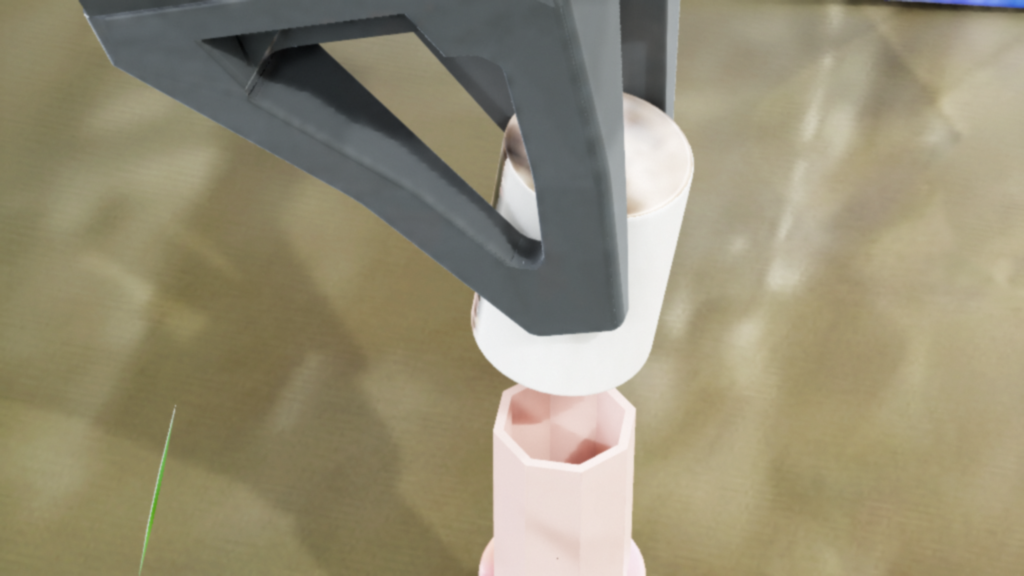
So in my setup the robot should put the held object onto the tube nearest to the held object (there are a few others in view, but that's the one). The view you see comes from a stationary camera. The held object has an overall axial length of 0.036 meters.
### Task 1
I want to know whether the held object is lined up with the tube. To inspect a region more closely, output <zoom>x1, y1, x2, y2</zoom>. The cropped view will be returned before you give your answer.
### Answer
<zoom>350, 206, 720, 576</zoom>
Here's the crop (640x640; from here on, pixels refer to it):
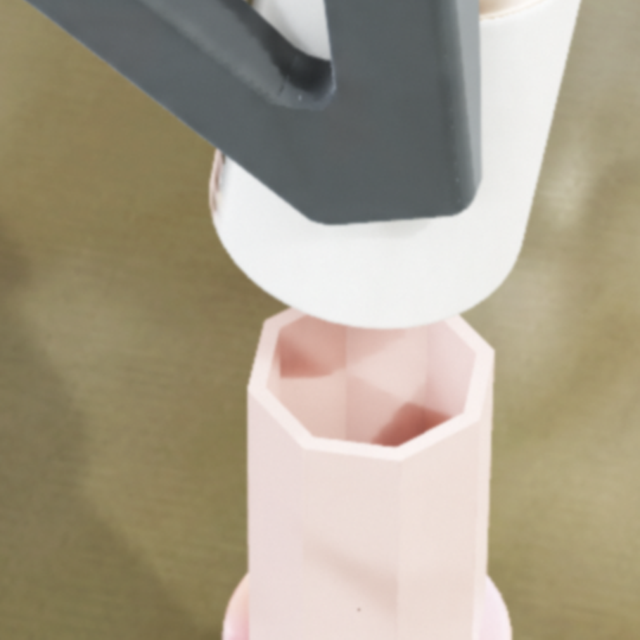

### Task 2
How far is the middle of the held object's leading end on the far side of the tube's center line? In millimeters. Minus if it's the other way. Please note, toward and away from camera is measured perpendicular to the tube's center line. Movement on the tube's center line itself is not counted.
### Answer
5.7

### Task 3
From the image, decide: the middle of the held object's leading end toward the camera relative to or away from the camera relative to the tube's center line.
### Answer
away

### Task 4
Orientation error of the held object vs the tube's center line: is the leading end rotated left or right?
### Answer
left

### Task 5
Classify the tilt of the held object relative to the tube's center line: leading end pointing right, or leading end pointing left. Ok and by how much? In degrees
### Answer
left, 7.7 deg

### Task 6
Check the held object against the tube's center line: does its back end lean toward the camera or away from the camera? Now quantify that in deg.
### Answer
toward, 1.5 deg

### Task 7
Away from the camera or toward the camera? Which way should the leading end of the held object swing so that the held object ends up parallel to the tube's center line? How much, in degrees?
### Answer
toward, 1.5 deg

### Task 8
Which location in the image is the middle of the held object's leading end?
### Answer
(365,215)

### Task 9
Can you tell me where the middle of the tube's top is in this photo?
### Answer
(371,370)

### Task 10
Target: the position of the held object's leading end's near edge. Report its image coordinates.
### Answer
(363,332)

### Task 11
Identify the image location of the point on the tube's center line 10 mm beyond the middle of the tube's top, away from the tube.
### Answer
(373,285)

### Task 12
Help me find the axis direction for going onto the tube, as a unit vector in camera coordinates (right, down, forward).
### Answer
[0.00, 0.72, 0.70]

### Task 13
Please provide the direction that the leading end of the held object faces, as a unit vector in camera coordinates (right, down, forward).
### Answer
[-0.13, 0.69, 0.71]

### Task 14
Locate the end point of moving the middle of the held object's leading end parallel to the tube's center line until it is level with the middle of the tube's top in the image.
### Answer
(364,320)
